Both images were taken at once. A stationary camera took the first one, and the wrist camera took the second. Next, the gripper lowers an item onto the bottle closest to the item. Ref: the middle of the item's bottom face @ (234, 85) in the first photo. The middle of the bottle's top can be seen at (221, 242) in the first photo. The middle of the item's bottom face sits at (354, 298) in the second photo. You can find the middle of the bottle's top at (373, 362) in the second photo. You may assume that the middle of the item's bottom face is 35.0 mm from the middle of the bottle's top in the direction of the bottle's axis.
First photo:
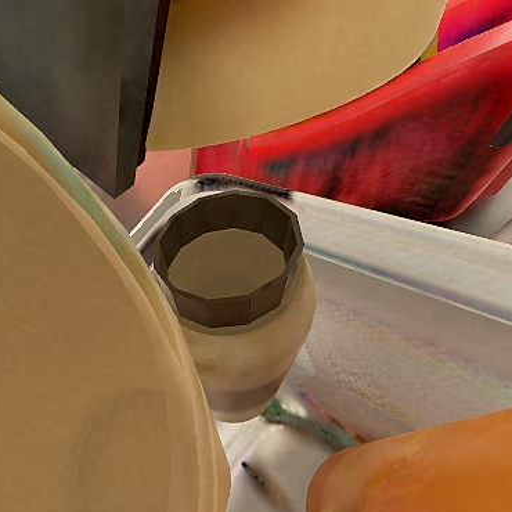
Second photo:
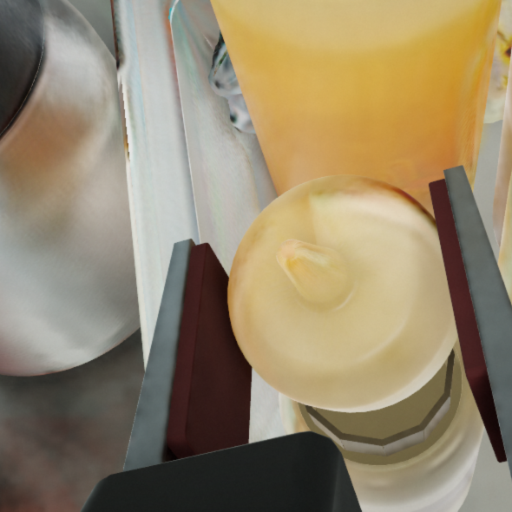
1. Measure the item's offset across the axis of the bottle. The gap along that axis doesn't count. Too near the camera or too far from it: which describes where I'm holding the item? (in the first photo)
Too near the camera.

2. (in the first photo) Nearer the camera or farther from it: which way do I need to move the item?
Farther from it.

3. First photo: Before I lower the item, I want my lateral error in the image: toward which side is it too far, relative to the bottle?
The right.

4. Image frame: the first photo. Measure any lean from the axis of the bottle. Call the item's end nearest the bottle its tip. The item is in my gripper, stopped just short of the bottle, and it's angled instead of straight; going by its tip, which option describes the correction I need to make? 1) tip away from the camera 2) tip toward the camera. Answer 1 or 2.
1

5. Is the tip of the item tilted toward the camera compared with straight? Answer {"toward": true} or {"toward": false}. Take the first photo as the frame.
{"toward": true}
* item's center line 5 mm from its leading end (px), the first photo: (233, 39)
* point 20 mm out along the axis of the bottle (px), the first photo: (218, 173)
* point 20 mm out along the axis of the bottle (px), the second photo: (366, 336)
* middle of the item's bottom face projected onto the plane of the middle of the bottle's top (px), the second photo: (368, 350)
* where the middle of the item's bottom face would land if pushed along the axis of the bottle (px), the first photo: (233, 245)

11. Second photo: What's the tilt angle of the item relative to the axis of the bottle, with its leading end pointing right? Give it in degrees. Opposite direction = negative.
11

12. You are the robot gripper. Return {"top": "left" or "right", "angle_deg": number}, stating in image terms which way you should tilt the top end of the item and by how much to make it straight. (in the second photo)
{"top": "right", "angle_deg": 11}

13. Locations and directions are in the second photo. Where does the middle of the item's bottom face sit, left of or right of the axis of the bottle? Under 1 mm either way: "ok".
ok
